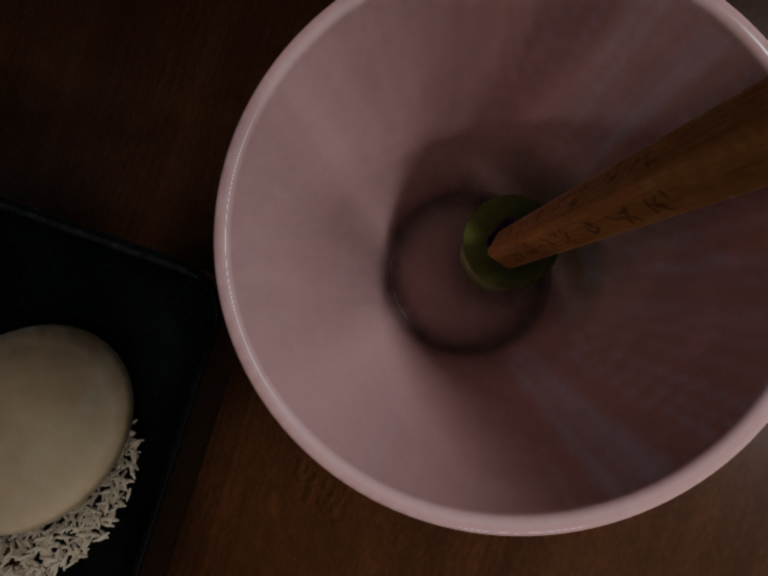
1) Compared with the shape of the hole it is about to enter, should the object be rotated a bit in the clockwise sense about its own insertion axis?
Yes

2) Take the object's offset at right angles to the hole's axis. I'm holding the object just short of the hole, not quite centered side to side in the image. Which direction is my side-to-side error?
Leftward.

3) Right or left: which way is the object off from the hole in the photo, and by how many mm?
Left, 2 mm

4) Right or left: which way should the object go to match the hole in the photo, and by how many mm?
Right, 2 mm

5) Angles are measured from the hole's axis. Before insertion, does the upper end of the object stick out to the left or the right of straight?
right

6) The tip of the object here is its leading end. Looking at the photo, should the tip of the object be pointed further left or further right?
It should be pointed further right.

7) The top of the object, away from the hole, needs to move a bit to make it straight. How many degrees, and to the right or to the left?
15° to the left

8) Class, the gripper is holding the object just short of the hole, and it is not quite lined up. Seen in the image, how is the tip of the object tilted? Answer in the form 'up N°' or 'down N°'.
down 3°

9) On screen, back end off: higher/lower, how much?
Higher, 3°

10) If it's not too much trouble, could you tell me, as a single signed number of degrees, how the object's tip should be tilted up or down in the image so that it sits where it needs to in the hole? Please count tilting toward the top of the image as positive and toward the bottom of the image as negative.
+3°

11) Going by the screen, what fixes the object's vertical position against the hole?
Bring it higher

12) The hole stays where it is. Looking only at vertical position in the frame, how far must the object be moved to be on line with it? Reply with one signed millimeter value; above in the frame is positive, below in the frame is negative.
+3 mm
